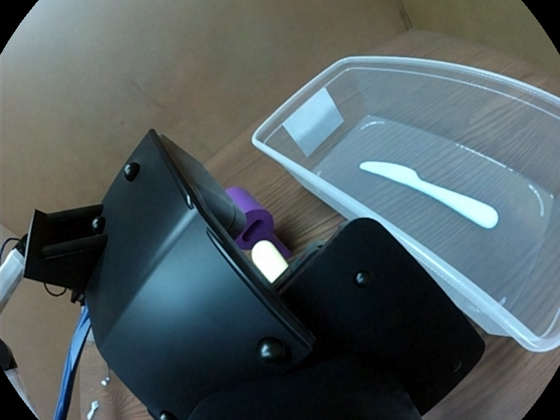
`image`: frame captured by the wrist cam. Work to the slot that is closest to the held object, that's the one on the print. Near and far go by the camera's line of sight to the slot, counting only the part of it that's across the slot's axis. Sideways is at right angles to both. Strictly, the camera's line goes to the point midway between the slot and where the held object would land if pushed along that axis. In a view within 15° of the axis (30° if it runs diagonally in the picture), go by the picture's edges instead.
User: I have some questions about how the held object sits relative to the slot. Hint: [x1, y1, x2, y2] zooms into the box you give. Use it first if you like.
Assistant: [190, 200, 290, 300]
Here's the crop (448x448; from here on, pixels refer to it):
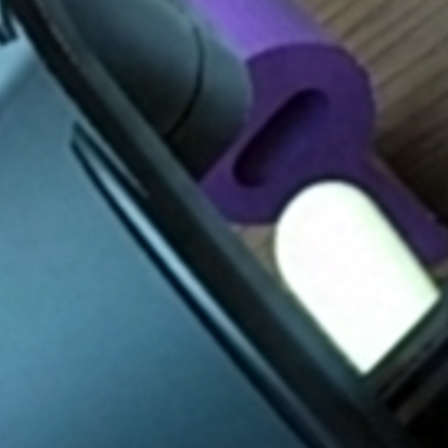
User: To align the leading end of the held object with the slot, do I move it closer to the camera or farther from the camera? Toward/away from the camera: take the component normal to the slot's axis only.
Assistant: closer
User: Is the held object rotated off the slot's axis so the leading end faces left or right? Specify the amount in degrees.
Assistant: 1° left
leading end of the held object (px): [299, 204]
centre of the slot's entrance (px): [281, 138]
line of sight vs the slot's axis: 41°
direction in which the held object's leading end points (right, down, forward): [-0.52, -0.45, 0.73]
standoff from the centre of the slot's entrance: 17 mm
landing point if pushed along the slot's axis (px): [266, 160]
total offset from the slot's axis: 6 mm
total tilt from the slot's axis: 1°
